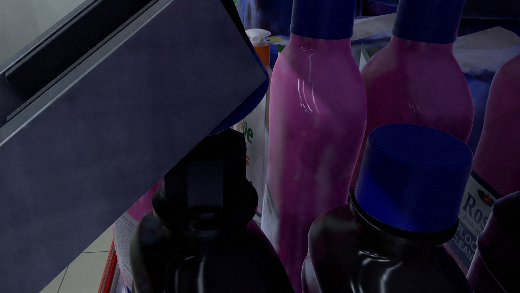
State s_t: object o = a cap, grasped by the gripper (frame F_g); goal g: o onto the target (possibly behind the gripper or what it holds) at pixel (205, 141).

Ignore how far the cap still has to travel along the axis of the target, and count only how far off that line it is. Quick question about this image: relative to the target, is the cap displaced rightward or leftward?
It's displaced rightward.
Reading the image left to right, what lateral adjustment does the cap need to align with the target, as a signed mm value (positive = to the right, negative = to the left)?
-4 mm
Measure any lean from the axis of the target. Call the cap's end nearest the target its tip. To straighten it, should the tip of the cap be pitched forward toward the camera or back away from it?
The tip should be pitched forward toward the camera.
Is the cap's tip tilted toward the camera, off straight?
No.
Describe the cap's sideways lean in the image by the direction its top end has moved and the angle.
Left, 28°
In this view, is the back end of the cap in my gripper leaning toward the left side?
Yes
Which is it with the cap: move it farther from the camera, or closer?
Move it closer to the camera, 2 mm.
